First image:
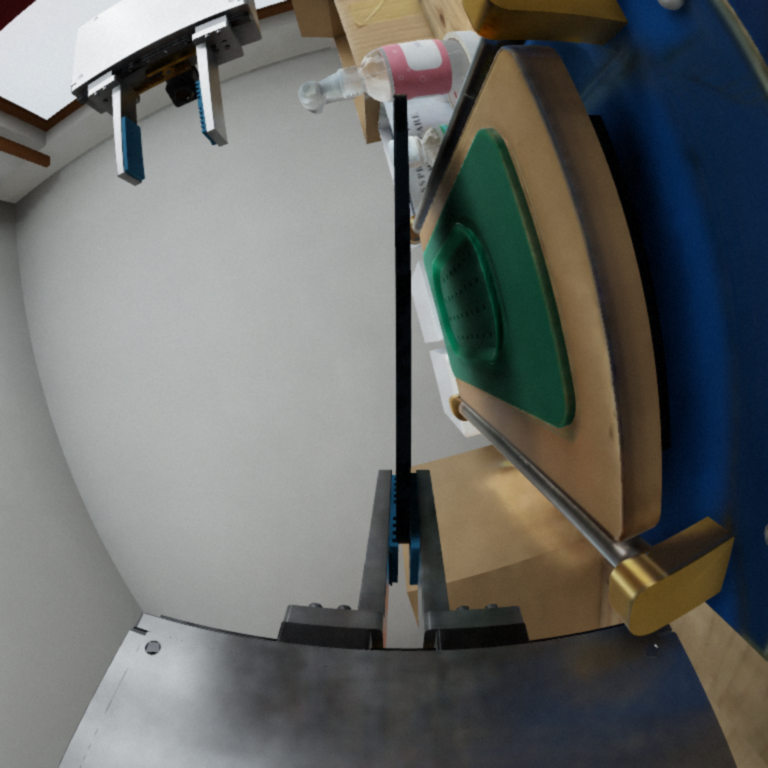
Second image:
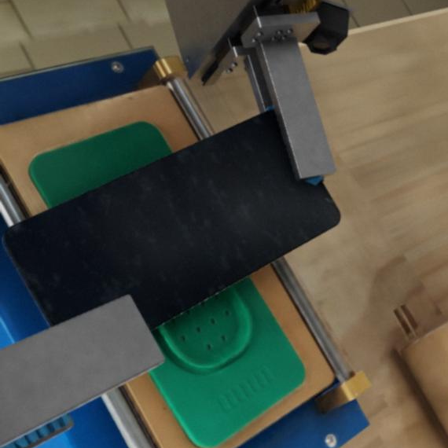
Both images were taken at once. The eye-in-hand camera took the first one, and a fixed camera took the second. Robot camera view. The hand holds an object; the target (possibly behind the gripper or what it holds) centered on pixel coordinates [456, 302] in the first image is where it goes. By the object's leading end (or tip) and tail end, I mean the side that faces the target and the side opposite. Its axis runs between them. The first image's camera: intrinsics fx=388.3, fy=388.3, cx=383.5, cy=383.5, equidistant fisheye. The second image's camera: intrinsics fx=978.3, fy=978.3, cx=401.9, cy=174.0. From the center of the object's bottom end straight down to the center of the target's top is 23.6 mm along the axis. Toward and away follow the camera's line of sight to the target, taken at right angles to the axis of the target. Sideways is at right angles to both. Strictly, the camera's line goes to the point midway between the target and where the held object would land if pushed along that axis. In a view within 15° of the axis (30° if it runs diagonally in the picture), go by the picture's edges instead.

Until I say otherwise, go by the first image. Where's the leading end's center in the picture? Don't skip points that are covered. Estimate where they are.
(409, 316)
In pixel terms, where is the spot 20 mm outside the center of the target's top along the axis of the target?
(413, 313)
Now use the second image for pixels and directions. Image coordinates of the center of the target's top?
(176, 272)
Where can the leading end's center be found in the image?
(184, 228)
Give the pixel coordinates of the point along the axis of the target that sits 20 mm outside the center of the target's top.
(194, 257)
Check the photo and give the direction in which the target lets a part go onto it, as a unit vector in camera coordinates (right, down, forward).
[-0.62, 0.45, 0.64]
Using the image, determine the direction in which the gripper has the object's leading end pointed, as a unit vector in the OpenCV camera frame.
[-0.48, 0.32, 0.82]
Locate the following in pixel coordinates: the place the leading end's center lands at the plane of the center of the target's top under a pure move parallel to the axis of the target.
(163, 246)
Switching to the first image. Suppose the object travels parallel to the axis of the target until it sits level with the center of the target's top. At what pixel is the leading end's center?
(464, 302)
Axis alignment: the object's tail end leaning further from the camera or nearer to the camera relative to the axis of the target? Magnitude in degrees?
further, 3°
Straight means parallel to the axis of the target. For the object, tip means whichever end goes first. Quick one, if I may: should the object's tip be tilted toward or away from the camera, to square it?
Away
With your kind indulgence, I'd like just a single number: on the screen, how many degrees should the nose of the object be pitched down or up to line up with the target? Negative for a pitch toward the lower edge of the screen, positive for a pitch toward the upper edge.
+14°
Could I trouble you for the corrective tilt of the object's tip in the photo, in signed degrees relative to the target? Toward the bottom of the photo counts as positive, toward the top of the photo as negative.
-14°
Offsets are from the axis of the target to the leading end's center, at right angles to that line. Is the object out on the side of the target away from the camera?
No
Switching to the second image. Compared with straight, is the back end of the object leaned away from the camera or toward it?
Toward the camera
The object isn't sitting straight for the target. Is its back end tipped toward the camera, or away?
Toward
